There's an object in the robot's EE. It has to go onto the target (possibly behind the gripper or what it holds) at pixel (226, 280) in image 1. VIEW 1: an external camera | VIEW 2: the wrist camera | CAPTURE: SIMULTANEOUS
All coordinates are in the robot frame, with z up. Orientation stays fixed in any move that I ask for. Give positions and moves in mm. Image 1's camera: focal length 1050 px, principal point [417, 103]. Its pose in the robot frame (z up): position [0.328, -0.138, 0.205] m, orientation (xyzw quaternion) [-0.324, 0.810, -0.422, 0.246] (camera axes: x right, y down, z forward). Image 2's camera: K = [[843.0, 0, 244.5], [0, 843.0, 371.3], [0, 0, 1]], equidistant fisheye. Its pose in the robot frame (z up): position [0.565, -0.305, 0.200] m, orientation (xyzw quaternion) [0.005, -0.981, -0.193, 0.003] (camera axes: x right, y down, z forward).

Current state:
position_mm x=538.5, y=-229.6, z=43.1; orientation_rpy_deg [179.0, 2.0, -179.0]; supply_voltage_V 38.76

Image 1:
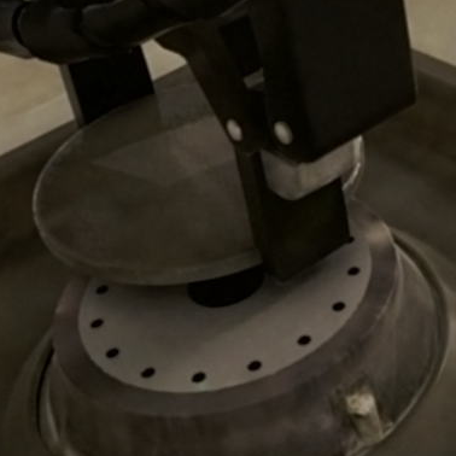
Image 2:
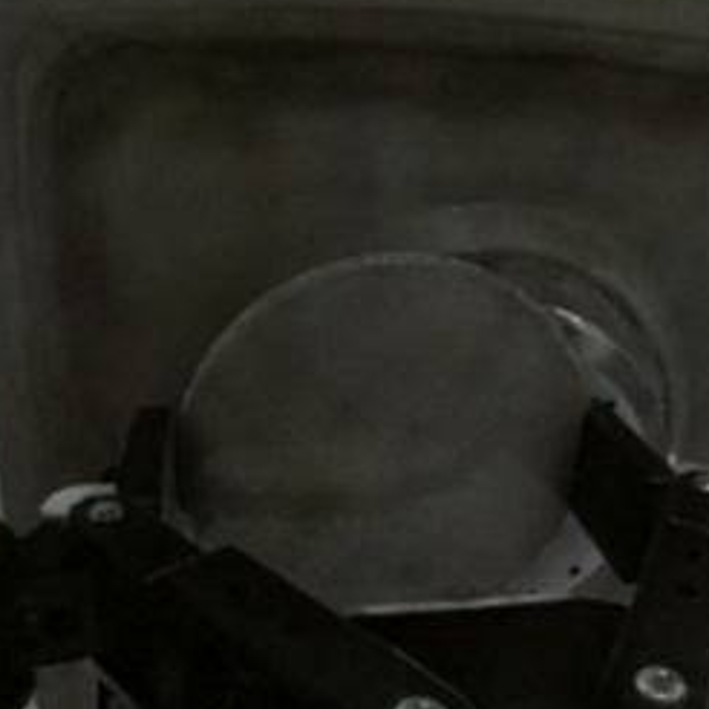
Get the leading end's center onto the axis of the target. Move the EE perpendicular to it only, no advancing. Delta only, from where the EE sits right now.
x=-28.4, y=14.2, z=0.0

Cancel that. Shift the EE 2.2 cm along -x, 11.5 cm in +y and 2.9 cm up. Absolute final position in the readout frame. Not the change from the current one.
x=516.5, y=-114.6, z=72.1
